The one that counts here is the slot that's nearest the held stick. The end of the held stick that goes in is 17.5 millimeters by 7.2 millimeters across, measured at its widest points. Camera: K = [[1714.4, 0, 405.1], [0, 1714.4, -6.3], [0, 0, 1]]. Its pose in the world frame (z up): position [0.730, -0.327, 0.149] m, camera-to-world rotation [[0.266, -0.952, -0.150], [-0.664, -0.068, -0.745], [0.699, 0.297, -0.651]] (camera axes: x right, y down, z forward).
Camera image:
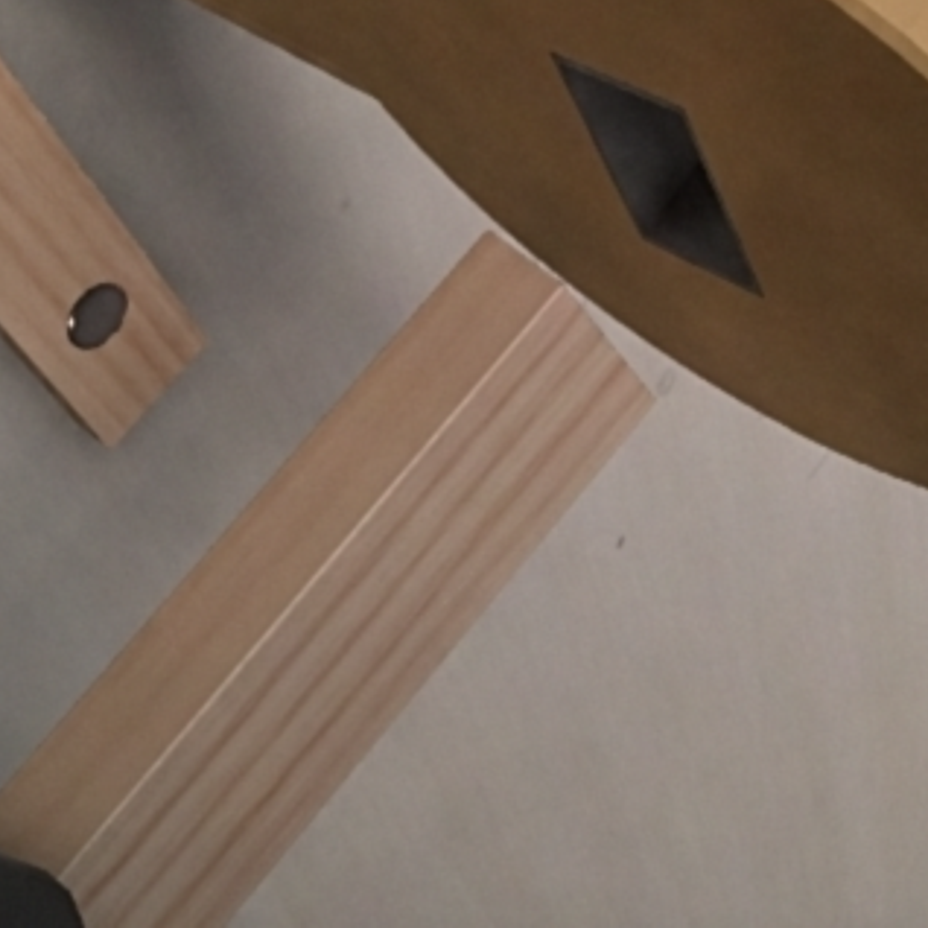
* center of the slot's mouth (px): (660, 179)
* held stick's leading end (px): (576, 316)
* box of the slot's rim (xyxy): [557, 61, 757, 290]
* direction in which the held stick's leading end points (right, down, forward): [0.66, -0.72, 0.19]
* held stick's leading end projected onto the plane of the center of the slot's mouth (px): (663, 200)
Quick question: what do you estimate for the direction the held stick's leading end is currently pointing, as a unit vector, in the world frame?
[0.84, -0.53, 0.12]
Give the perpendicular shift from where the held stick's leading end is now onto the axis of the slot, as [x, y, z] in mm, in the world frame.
[1.8, 2.3, 0.7]
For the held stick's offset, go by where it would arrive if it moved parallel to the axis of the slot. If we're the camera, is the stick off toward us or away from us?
away from us
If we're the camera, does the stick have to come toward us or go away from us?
toward us
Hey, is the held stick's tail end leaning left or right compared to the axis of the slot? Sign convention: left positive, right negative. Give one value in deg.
3
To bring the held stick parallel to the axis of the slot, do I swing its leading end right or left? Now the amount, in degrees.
3° left
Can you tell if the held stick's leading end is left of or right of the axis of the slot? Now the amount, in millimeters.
1.0 mm right
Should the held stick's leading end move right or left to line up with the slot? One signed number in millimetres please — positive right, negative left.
-1.0
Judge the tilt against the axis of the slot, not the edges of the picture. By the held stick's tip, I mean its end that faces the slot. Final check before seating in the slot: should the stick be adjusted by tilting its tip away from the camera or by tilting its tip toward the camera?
It should be adjusted by tilting its tip 8° away from the camera.
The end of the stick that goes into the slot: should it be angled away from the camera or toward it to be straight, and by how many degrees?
Away from the camera, 8°
